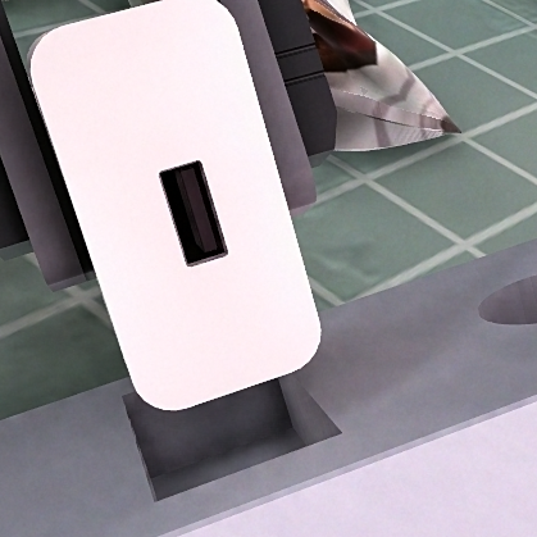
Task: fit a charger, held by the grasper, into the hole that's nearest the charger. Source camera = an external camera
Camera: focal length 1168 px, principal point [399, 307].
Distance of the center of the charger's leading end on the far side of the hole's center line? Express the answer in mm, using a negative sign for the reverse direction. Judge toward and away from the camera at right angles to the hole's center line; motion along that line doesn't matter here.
+2.7

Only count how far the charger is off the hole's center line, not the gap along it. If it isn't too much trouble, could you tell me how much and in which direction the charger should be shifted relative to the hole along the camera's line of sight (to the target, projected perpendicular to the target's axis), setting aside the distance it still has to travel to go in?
2.7 mm toward the camera

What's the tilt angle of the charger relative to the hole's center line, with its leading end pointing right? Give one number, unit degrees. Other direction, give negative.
0
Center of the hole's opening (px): [219, 412]
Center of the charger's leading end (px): [210, 345]
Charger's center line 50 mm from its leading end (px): [108, 15]
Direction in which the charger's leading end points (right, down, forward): [0.24, 0.93, 0.29]
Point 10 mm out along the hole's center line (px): [200, 352]
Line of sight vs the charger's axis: 74 deg
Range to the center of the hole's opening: 18.0 cm
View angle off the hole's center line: 71 deg
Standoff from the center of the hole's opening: 9.6 mm
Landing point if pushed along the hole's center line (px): [229, 403]
